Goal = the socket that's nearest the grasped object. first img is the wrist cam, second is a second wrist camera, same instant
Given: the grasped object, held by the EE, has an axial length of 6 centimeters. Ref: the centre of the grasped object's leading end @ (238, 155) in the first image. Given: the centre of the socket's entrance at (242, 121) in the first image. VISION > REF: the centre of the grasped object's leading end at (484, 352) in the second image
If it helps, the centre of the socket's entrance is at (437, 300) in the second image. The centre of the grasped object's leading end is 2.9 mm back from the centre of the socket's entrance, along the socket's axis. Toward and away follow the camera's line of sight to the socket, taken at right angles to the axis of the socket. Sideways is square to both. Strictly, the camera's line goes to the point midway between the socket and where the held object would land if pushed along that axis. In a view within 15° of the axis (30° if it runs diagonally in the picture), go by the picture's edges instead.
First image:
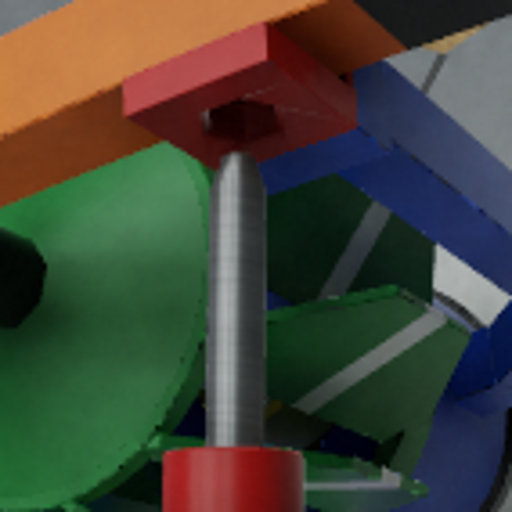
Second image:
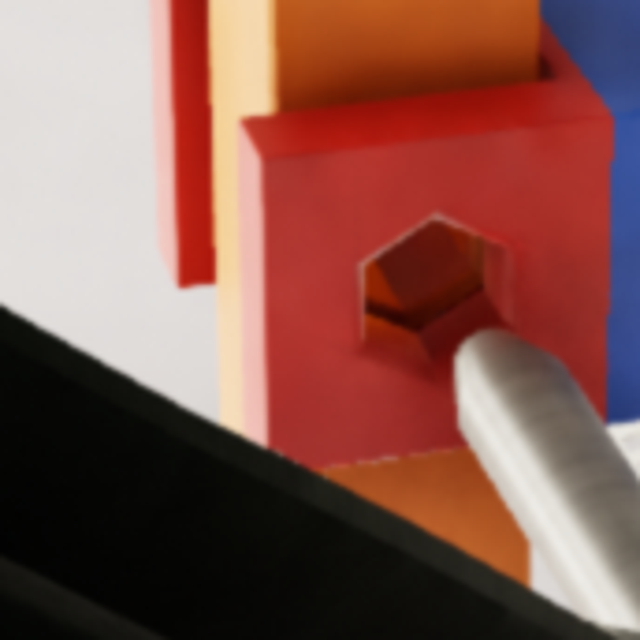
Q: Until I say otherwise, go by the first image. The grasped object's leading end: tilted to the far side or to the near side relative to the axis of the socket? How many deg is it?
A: Near side, 10°
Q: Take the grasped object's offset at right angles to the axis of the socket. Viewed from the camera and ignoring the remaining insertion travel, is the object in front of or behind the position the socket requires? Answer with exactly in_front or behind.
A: behind
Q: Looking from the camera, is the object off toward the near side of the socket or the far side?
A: Far side
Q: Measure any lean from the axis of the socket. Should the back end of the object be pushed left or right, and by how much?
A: Right, 4°
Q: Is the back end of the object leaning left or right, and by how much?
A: Left, 4°
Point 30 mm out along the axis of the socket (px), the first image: (259, 388)
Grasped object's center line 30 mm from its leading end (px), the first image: (235, 434)
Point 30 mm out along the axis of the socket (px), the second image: (627, 619)
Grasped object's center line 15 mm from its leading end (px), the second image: (604, 539)
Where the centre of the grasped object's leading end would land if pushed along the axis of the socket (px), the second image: (467, 325)
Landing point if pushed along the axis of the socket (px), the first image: (237, 132)
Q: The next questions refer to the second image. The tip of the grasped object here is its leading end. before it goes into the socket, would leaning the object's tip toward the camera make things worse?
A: yes
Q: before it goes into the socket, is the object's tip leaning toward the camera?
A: yes
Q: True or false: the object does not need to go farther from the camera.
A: True
